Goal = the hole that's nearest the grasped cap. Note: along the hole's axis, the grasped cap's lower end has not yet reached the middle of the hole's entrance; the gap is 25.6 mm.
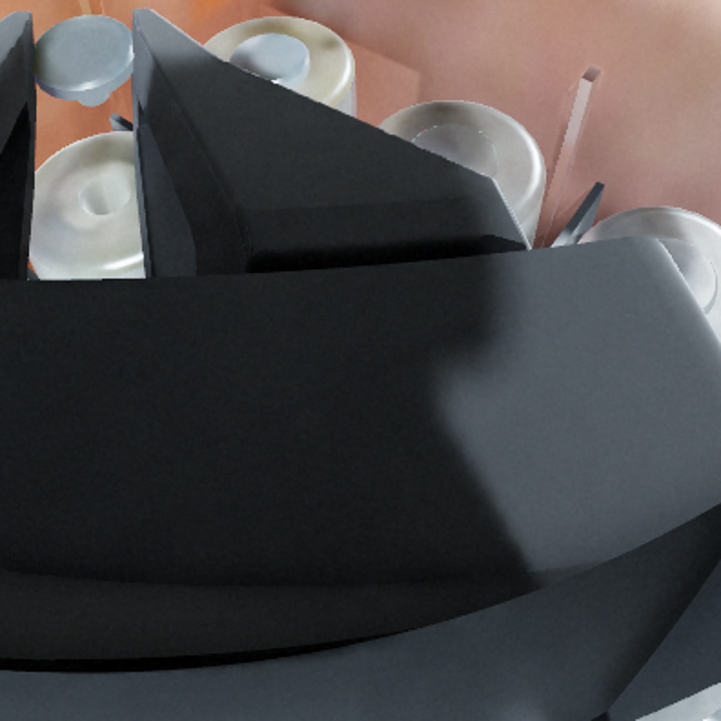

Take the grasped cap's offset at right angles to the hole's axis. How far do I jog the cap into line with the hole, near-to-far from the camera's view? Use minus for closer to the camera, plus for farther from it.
+4 mm

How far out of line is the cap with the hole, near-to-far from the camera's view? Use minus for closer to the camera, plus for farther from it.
-4 mm

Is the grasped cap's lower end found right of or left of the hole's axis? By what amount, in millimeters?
3 mm right

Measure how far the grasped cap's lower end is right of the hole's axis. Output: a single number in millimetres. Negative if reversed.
3

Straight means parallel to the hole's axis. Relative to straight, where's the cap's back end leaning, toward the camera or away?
It's leaning toward the camera.

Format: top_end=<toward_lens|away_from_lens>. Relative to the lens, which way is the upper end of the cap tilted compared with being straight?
top_end=toward_lens
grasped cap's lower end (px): [93, 93]
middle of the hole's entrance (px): [104, 194]
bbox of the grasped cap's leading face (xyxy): [76, 81, 110, 106]
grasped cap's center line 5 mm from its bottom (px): [87, 71]
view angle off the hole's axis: 44°
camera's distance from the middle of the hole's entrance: 15.2 cm
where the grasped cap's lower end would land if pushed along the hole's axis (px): [126, 204]
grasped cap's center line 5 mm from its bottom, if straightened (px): [86, 69]
